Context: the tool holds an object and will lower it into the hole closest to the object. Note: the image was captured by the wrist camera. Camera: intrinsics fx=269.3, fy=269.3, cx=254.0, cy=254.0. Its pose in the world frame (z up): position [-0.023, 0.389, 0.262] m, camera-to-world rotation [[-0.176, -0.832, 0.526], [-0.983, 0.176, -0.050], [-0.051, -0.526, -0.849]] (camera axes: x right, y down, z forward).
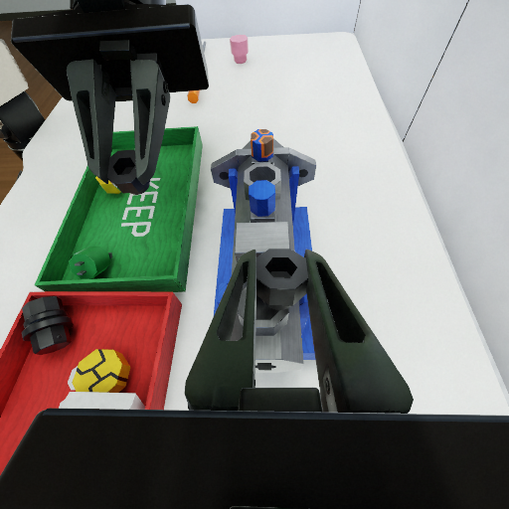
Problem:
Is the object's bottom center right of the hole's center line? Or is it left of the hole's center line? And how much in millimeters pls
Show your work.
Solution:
Bottom at (278, 296), hole at (263, 302)
Gap along the axis ≈ 5.0 mm
Pushed straight in, it lands at (278, 300)
Its miss has a component of 15.3 px right
Scale that way ≈ 1.95 px/mm
Offset = 15.3 / 1.95 = 7.8 mm
Answer: 7.8 mm right
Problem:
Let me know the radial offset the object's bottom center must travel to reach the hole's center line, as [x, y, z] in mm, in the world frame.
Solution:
[0.2, 8.0, 0.0]
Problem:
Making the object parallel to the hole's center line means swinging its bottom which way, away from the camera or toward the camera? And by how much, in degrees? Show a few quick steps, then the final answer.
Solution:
If it were straight, the object would be seen about 23° from end-on
It's seen about 38° from end-on
Its back end leans 38 - 23 = 15° away from the camera, so its bottom points toward the camera
Answer: 15 deg away
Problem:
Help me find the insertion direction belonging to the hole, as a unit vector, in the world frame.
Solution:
[0.00, 0.00, -1.00]
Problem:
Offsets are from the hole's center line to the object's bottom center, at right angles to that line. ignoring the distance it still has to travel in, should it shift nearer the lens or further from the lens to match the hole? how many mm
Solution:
nearer the lens, 1.5 mm
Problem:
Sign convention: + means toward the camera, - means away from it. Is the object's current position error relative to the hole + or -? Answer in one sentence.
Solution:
The error is -.
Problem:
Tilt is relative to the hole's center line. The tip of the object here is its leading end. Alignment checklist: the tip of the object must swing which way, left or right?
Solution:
right
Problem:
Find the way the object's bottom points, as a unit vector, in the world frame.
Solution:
[-0.24, 0.09, -0.97]
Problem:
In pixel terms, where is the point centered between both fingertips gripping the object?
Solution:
(280, 259)
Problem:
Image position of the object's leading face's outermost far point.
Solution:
(278, 283)
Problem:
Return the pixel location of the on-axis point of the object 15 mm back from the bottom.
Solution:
(280, 276)
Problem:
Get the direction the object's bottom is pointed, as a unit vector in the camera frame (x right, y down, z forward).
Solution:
[0.00, 0.72, 0.69]
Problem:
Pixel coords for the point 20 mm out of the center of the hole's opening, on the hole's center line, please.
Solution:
(261, 286)
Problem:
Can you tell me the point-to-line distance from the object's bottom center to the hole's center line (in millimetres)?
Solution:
8.0
